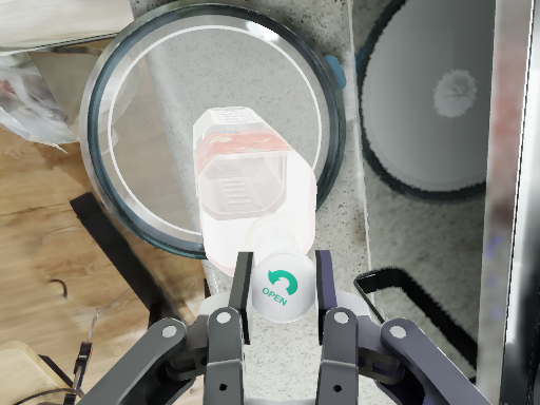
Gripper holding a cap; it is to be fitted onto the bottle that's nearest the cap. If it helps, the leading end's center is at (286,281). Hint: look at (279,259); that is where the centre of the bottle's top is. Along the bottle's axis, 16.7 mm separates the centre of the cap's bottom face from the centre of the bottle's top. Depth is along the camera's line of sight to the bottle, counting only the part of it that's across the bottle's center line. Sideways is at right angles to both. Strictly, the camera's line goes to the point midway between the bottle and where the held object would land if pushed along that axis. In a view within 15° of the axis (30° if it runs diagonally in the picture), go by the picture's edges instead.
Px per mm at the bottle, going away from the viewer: 1.6
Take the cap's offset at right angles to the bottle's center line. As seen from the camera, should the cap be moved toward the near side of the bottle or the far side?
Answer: near
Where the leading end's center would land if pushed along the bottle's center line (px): (279,264)
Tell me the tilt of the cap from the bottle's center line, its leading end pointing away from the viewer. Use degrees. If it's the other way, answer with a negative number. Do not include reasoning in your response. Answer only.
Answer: 30
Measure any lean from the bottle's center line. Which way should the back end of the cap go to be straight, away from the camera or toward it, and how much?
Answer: Away from the camera, 30 degrees.
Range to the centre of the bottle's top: 20.5 cm
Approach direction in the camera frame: [-0.19, -0.35, 0.92]
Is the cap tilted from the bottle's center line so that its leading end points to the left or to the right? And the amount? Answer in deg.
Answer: 4° right
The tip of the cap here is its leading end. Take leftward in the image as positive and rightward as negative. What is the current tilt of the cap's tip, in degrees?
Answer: -4°
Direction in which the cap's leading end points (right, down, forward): [0.07, 0.09, 0.99]
